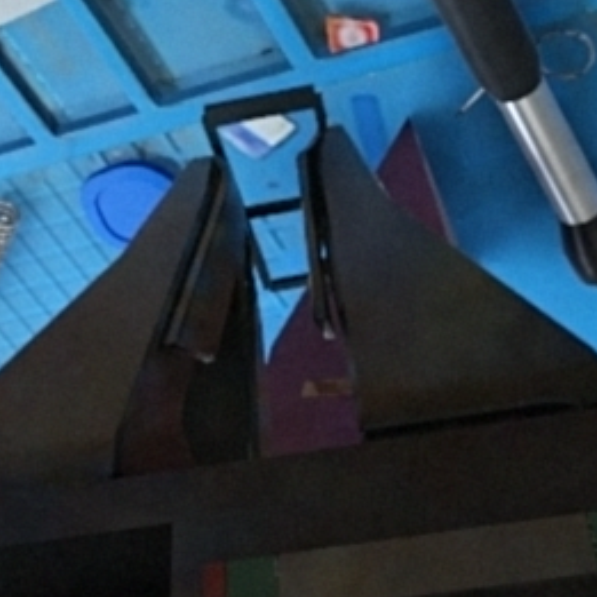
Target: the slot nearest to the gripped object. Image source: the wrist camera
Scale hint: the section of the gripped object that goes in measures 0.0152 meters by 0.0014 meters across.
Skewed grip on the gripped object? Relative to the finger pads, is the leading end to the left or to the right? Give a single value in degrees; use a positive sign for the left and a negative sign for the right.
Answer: -1

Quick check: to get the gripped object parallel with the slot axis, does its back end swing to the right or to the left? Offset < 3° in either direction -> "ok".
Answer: Left

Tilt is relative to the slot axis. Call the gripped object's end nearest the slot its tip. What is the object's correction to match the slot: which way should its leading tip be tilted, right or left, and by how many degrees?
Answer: Right, 7 degrees

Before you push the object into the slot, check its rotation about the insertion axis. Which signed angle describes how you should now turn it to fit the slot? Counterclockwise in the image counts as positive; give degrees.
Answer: -12°

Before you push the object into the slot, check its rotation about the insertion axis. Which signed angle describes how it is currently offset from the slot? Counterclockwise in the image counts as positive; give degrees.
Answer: +12°

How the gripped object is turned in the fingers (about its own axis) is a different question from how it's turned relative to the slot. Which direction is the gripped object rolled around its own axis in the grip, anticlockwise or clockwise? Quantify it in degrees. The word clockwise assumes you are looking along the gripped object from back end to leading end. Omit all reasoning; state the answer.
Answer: 1° clockwise

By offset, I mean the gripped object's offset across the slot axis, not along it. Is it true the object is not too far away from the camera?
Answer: Yes

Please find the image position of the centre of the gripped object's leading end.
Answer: [313, 282]

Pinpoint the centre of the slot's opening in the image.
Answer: [360, 385]

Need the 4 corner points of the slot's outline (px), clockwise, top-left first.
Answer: [312, 382], [411, 375], [409, 388], [310, 395]

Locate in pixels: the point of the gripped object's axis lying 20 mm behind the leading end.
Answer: [281, 173]

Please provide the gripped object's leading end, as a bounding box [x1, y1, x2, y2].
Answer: [264, 270, 362, 294]

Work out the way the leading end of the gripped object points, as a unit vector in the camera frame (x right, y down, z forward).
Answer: [0.25, 0.76, 0.59]

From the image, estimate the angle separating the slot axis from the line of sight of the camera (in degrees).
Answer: 44

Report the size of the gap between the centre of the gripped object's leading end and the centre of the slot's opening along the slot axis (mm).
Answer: 27.5

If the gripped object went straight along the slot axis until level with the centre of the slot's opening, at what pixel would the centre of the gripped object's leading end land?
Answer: [371, 404]

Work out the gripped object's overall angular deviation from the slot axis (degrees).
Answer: 7
